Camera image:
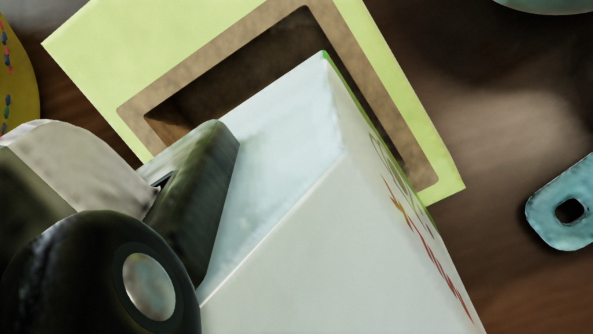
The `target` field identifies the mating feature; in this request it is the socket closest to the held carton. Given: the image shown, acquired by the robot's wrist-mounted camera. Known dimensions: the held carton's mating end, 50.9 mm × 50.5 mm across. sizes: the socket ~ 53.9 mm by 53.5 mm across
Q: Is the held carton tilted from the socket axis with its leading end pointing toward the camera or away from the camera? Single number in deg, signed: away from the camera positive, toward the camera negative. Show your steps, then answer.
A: If it were straight, the held carton would be seen about 31° from end-on
It's seen about 28° from end-on
Its rear end leans 31 - 28 = 3° toward the camera, so its leading end points away from the camera
Answer: 3
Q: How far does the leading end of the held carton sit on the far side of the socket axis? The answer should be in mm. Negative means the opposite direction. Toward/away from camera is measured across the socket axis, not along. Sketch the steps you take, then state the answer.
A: Leading end at (291,195), socket at (277,146)
Gap along the axis ≈ 17.8 mm
Pushed straight in, it lands at (299,162)
Its miss has a component of 9.5 px away from the camera
Scale that way ≈ 3.29 px/mm
Offset = 9.5 / 3.29 = 2.9 mm
Answer: 2.9
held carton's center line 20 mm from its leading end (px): (289,243)
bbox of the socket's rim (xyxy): [141, 1, 413, 254]
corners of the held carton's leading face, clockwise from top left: (141,169), (324,46), (433,219), (265,308)
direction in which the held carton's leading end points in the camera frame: [0.01, -0.42, 0.91]
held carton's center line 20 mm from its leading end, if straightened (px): (278,245)
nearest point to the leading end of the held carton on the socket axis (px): (265,176)
